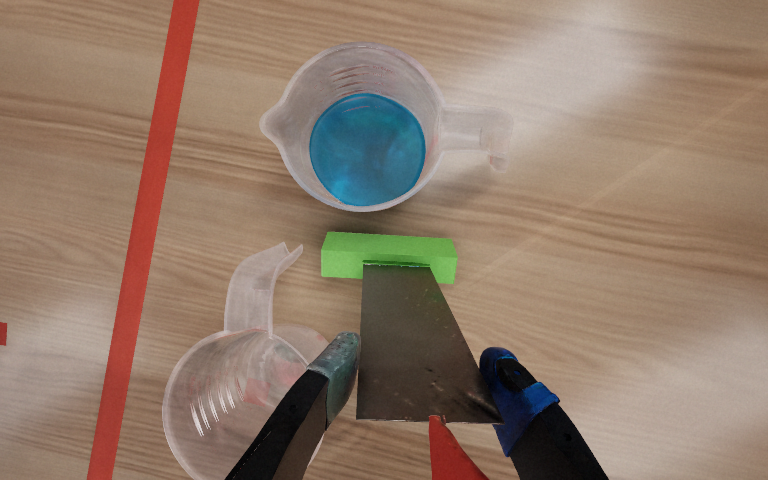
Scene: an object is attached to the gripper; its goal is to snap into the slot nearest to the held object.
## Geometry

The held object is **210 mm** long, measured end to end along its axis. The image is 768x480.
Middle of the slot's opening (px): [396, 263]
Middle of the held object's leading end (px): [396, 265]
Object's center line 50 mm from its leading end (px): [405, 293]
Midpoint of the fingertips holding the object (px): [421, 329]
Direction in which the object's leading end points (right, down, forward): [-0.06, -0.24, 0.97]
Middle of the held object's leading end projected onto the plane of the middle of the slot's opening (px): [396, 263]
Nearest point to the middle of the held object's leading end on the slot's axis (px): [396, 265]

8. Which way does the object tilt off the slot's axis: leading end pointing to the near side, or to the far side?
Far side

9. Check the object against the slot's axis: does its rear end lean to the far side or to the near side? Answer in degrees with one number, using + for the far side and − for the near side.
-10.9
